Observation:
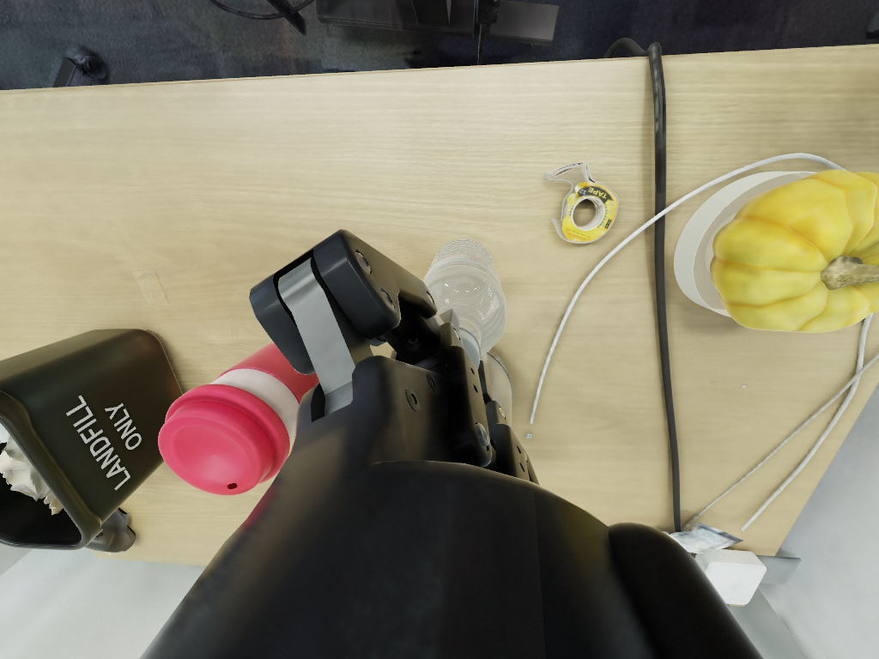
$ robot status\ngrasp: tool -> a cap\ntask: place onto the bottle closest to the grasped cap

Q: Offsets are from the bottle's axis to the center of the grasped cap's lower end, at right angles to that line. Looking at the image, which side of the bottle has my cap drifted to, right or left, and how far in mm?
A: Left, 2 mm
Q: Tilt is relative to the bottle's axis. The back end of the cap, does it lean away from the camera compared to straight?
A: No
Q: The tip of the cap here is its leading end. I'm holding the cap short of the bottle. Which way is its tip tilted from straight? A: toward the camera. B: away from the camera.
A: B
